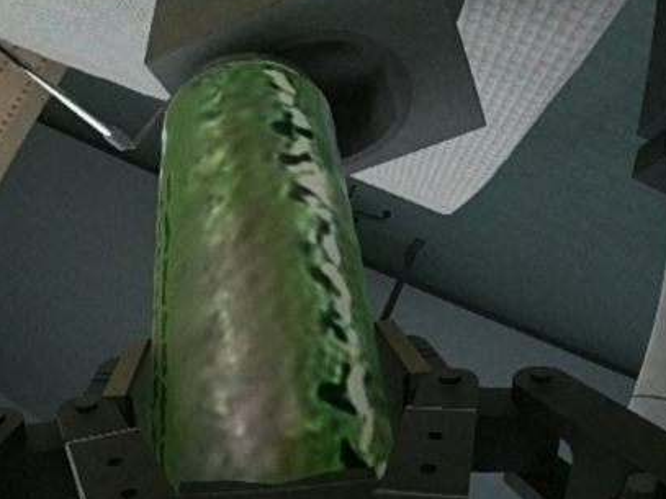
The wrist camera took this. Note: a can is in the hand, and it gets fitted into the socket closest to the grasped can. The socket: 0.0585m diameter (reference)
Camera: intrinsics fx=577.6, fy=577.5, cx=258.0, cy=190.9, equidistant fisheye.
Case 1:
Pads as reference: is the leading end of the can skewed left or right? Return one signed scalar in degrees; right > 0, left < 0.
0
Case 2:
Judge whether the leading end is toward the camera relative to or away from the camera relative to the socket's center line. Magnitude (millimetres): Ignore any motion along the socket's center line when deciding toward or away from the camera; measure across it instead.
4.6 mm toward
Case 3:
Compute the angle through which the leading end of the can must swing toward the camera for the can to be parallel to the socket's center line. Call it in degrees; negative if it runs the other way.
-1
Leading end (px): (246, 111)
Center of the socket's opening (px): (321, 107)
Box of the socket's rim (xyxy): [240, 40, 400, 163]
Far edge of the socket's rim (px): (323, 163)
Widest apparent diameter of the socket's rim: 162 px
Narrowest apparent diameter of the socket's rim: 121 px
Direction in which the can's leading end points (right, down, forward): [-0.06, -0.77, 0.64]
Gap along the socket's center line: 3.5 mm
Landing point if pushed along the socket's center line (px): (246, 105)
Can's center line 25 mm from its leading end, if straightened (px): (247, 163)
